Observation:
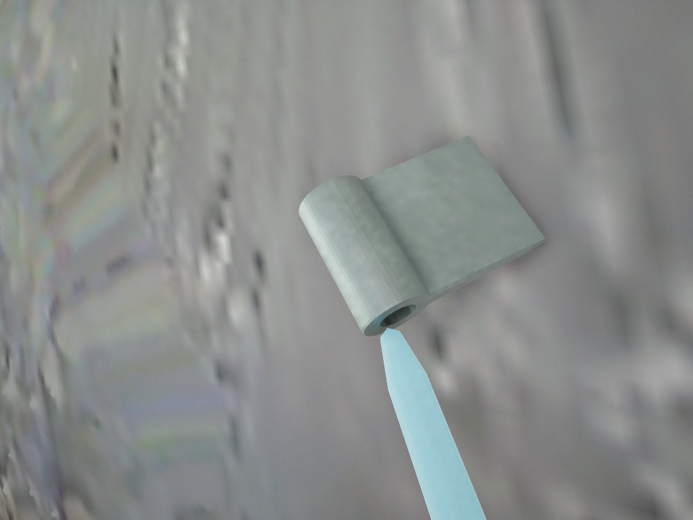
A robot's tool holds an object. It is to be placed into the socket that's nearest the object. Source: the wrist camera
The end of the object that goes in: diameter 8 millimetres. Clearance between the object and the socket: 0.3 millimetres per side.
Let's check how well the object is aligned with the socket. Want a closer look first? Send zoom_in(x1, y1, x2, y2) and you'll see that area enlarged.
zoom_in(310, 290, 490, 470)
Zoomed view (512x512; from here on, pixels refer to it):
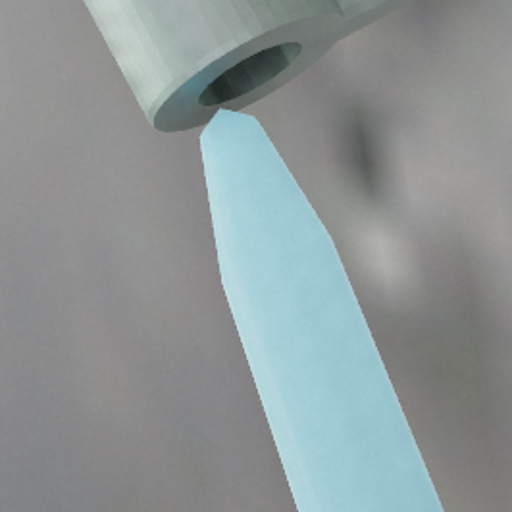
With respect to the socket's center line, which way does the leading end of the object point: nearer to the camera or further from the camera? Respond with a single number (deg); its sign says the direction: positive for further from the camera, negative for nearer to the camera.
17
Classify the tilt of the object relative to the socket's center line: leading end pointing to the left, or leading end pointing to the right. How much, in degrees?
7 degrees right
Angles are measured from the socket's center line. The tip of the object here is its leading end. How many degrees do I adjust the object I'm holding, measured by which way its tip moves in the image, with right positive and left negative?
-7°
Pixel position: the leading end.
(220,108)
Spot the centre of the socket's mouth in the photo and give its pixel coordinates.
(250,74)
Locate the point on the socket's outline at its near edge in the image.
(243,60)
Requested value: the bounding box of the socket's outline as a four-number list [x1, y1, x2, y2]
[198, 41, 301, 106]
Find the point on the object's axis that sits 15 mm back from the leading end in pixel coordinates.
(286,287)
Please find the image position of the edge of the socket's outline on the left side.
(198,103)
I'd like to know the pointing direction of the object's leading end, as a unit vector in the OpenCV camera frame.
[-0.25, -0.73, 0.63]
